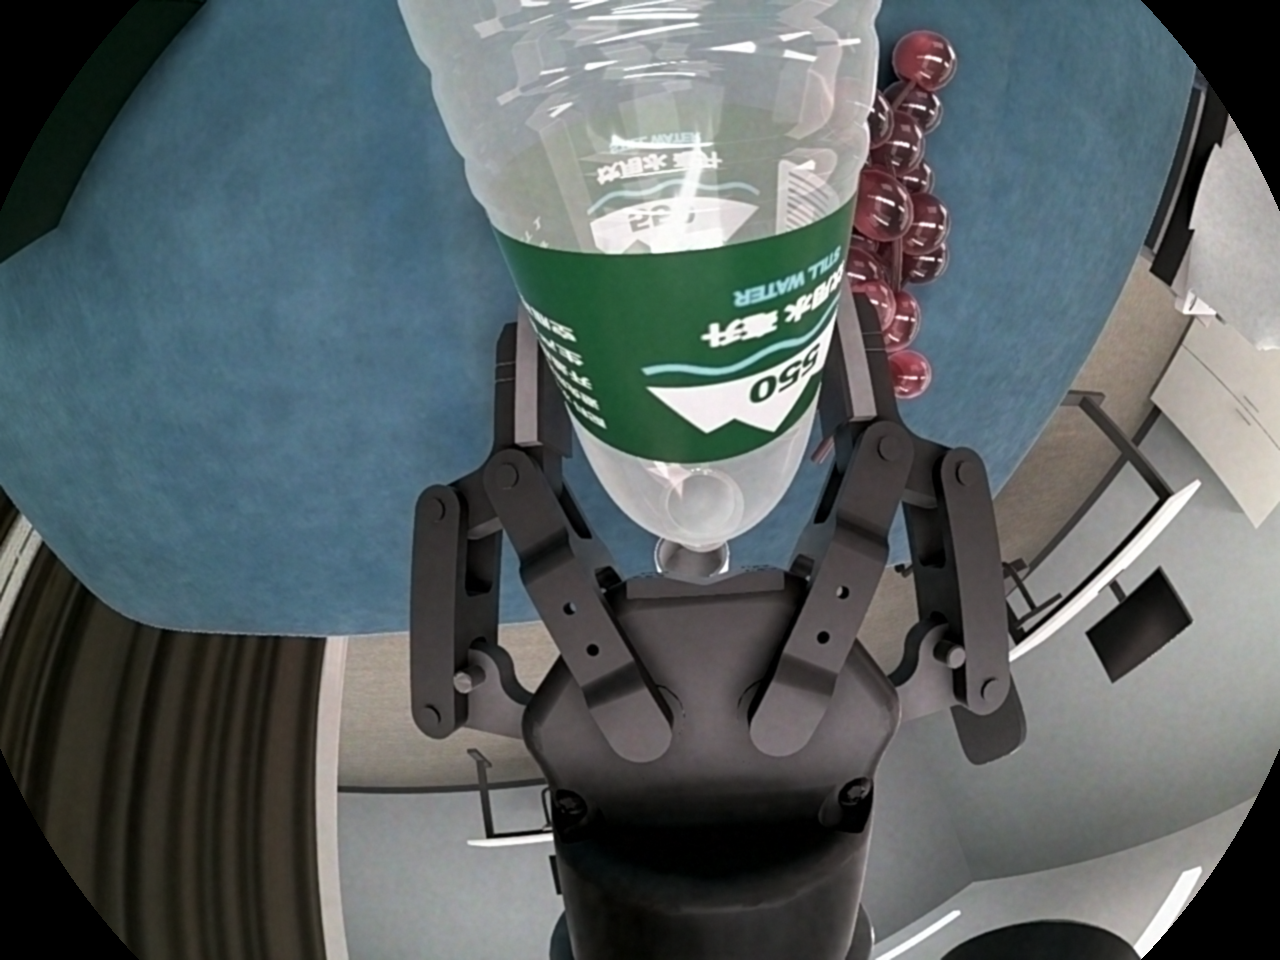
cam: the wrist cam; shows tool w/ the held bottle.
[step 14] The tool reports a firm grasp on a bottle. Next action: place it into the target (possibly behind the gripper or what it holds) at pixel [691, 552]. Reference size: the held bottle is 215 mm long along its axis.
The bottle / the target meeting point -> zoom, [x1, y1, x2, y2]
[520, 320, 830, 630]
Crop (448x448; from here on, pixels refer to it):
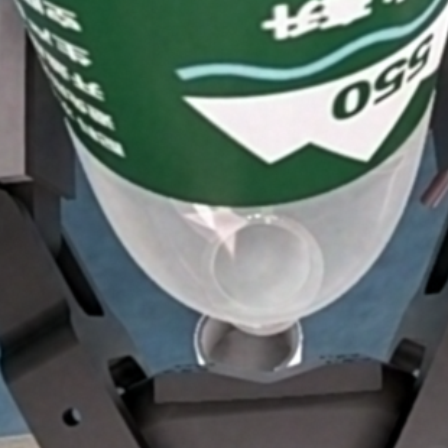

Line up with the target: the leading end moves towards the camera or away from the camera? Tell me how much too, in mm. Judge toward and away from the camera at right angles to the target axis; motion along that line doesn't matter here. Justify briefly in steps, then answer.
Leading end at [263, 292], target at [248, 336]
Gap along the axis ≈ 10.6 mm
Pushed straight in, it lands at [264, 313]
Its miss has a component of 21.7 px away from the camera
Scale that way ≈ 2.79 px/mm
Offset = 21.7 / 2.79 = 7.8 mm
Final answer: Towards, 7.8 mm

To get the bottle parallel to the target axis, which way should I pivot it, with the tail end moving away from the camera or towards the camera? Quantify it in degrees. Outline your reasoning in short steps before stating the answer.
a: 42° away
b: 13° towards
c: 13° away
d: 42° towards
If it were straight, the bottle would be seen about 36° from end-on
It's seen about 23° from end-on
Its tail end leans 36 - 23 = 13° towards the camera, so its leading end points away from the camera
Final answer: c
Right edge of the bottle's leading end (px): [307, 289]
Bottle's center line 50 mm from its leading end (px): [257, 205]
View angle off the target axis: 32°
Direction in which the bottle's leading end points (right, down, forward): [0.14, 0.48, 0.87]
